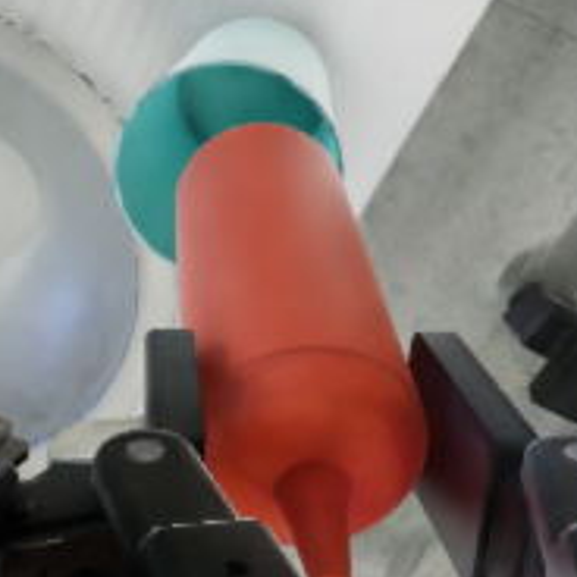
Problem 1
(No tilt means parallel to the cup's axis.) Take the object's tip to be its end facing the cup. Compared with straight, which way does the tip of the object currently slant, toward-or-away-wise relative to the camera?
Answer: Toward the camera
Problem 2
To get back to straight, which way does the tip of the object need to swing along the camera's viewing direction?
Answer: Away from the camera
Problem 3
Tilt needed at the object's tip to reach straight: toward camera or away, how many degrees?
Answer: Away, 3°
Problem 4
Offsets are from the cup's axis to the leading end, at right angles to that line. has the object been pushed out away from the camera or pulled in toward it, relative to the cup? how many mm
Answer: pushed out away from the camera, 1 mm
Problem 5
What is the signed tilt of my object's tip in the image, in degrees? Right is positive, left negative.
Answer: -10°
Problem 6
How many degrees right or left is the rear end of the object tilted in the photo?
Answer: 10° right.
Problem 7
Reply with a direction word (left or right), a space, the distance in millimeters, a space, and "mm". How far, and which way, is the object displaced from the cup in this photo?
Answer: right 8 mm
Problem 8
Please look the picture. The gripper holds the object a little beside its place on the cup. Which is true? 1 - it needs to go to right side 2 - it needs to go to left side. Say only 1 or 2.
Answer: 2
